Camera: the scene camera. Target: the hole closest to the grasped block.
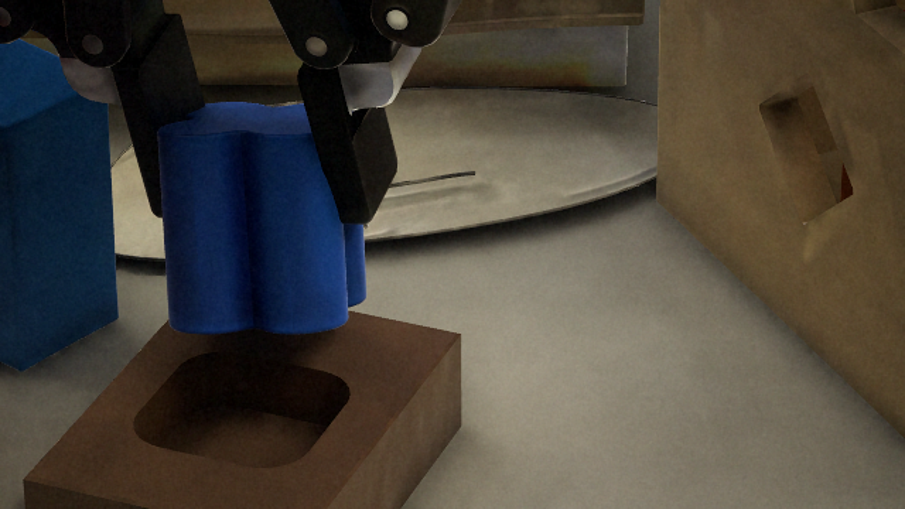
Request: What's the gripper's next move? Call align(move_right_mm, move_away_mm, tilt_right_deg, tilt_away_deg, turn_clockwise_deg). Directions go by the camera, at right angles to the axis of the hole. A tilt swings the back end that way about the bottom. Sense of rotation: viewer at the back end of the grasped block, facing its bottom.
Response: align(-6.1, -17.8, 2, -17, 12)
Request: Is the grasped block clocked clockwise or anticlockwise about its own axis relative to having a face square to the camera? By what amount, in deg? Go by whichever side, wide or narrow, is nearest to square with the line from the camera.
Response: Clockwise, 14°
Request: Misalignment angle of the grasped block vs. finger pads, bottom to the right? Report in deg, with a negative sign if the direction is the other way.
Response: 0
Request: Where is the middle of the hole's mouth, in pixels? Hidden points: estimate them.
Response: (242, 408)
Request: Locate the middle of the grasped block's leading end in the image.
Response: (269, 312)
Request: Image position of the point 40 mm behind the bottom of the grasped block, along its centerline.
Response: (256, 118)
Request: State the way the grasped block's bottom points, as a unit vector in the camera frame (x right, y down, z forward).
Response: [0.05, 0.97, 0.23]
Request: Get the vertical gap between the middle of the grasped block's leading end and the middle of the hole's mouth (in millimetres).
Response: 11.2 mm
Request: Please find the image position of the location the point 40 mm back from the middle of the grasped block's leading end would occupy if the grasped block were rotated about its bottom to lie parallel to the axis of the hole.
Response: (263, 138)
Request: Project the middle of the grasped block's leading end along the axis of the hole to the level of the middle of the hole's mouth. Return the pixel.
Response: (271, 359)
